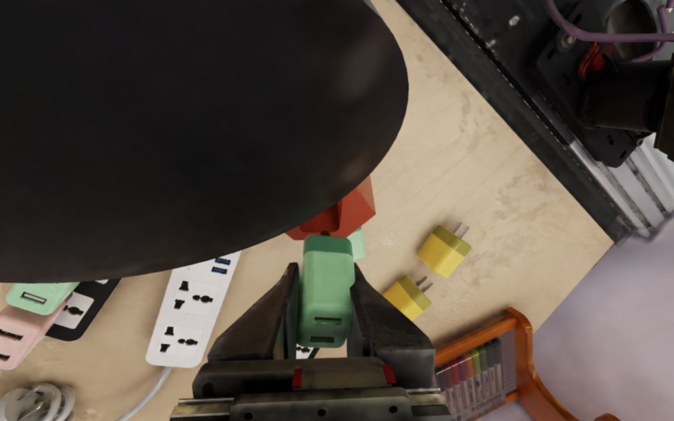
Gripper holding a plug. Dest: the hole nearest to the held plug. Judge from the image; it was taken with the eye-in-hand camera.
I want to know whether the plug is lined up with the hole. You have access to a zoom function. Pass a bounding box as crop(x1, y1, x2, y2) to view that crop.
crop(210, 150, 420, 360)
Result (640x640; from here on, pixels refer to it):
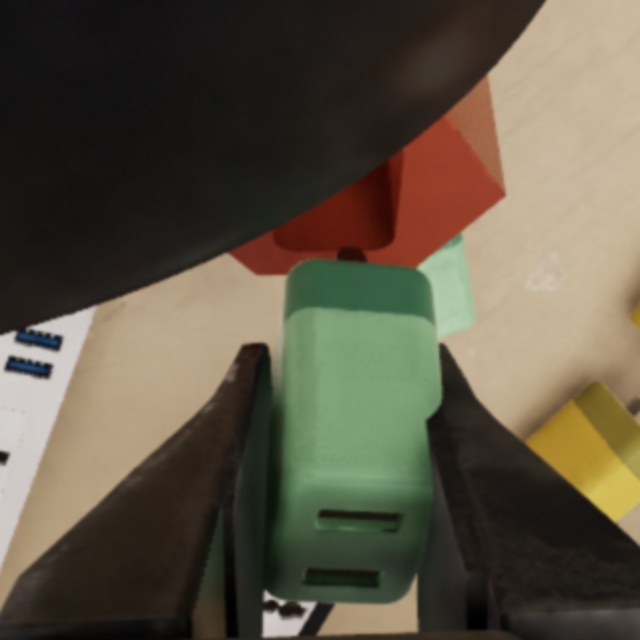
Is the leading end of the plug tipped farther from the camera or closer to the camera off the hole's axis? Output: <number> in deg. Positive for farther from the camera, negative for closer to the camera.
14
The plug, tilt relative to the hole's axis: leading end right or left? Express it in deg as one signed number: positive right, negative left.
1
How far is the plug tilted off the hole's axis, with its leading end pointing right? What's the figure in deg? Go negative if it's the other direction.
1
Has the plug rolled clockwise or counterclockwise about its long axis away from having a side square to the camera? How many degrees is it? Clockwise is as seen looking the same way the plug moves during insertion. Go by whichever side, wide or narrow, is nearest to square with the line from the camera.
9 degrees clockwise
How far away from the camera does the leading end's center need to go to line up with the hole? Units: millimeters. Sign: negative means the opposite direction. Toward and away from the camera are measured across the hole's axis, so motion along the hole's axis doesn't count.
-3.7
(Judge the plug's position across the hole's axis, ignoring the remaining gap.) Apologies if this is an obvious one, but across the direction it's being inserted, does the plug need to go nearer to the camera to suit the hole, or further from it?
nearer
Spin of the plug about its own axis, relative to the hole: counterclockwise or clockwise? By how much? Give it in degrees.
7 degrees clockwise
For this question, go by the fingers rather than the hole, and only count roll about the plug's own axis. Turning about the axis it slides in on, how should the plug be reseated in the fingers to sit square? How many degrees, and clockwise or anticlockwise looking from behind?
9 degrees anticlockwise
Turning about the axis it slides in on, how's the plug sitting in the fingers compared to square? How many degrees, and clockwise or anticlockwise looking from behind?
9 degrees clockwise
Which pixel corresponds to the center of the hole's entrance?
(334, 199)
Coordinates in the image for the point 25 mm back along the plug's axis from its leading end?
(347, 366)
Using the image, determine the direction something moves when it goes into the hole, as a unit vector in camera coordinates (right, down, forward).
[-0.05, -0.81, 0.58]
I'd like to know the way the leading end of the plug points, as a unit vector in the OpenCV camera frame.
[-0.04, -0.65, 0.76]
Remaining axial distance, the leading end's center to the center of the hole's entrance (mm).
15.5 mm
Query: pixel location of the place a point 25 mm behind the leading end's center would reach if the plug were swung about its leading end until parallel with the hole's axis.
(349, 382)
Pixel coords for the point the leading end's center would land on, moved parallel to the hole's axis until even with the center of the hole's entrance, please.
(344, 209)
